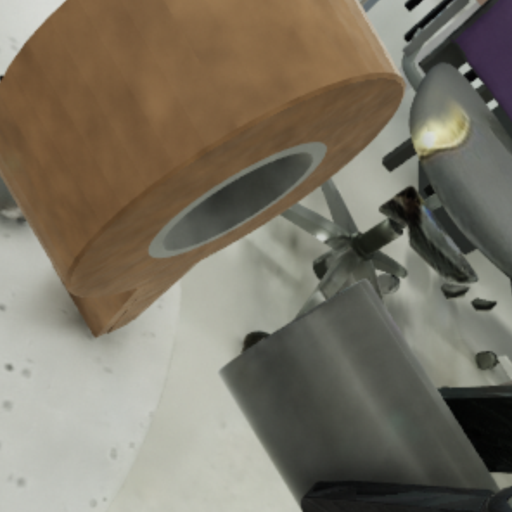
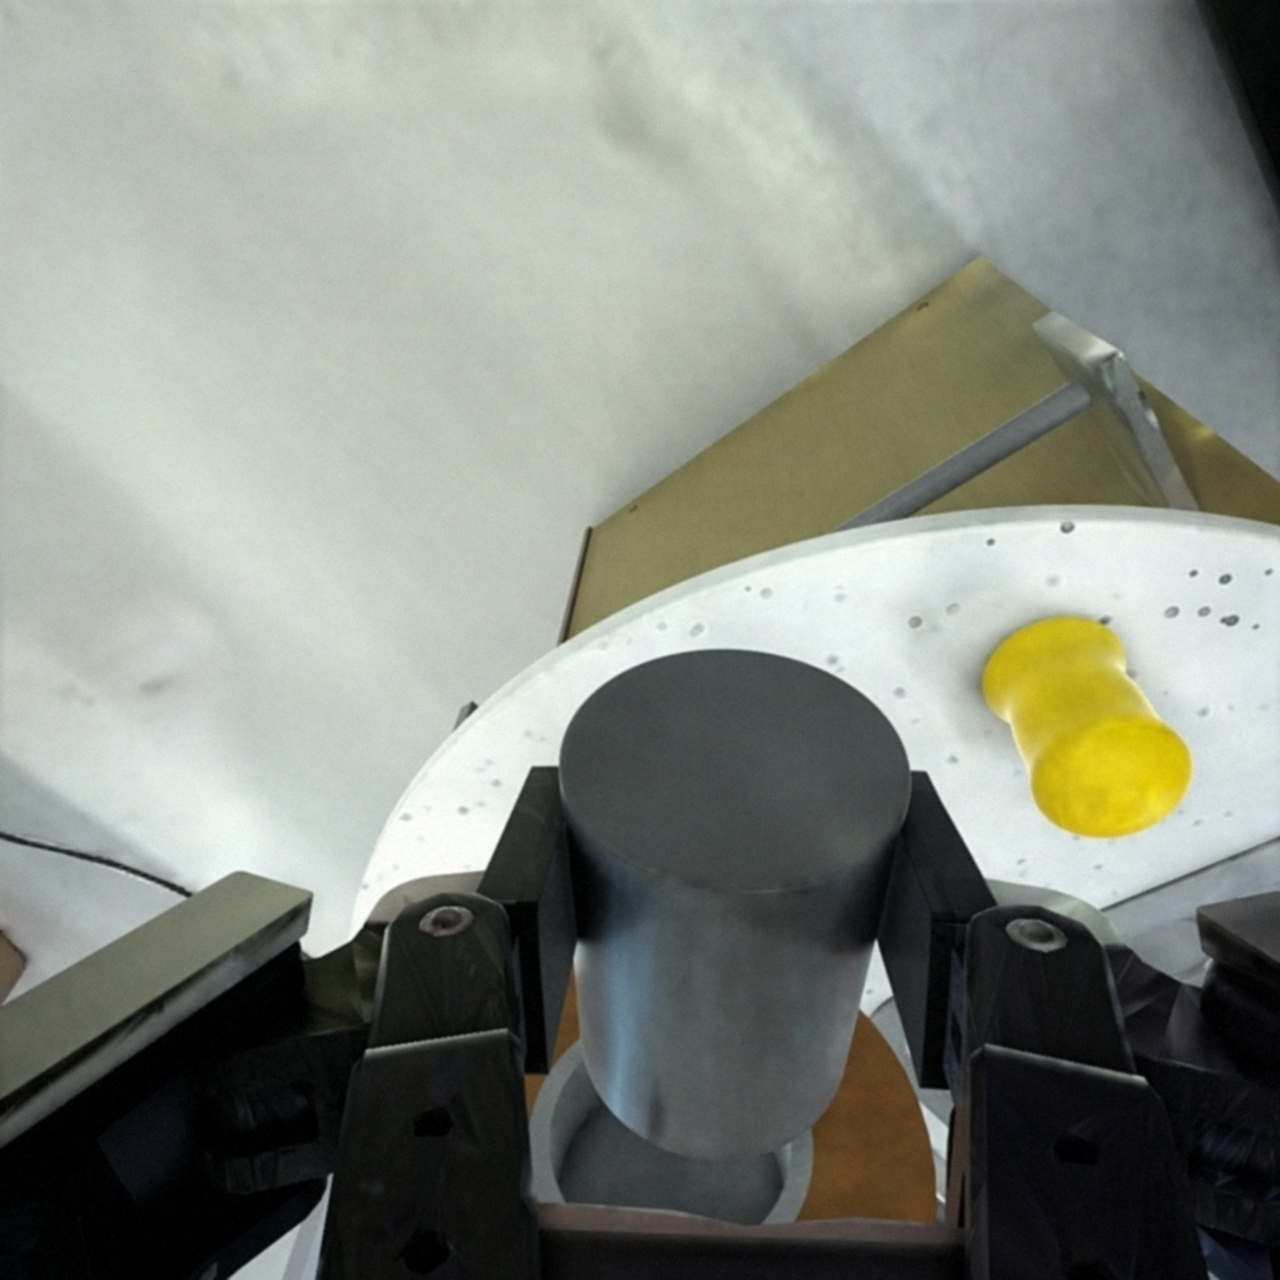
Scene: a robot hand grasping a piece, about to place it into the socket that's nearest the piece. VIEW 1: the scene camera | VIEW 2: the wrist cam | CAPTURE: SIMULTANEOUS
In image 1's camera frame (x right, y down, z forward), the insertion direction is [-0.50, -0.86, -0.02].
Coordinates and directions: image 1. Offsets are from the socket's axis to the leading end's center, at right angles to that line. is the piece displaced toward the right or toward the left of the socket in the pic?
toward the left

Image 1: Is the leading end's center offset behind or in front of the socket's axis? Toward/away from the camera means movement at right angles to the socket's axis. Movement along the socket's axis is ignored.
In front

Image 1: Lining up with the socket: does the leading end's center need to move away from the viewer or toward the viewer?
Away

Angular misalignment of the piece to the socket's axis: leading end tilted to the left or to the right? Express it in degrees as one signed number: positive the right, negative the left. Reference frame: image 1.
-2

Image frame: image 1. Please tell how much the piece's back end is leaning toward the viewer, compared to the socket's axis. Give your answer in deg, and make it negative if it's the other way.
3

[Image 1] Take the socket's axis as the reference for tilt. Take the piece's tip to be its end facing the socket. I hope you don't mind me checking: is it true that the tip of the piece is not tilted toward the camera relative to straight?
Yes
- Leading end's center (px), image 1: (290, 325)
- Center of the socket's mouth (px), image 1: (237, 204)
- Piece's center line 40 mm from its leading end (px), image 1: (376, 463)
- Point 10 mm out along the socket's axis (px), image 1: (257, 238)
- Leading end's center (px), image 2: (712, 1025)
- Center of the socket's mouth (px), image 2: (669, 1130)
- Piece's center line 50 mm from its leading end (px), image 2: (726, 813)
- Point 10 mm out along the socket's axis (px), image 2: (669, 1100)
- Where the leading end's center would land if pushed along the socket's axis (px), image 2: (708, 1136)
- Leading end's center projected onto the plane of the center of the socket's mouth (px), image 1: (222, 207)

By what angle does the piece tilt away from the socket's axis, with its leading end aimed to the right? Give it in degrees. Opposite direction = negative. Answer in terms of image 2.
-1
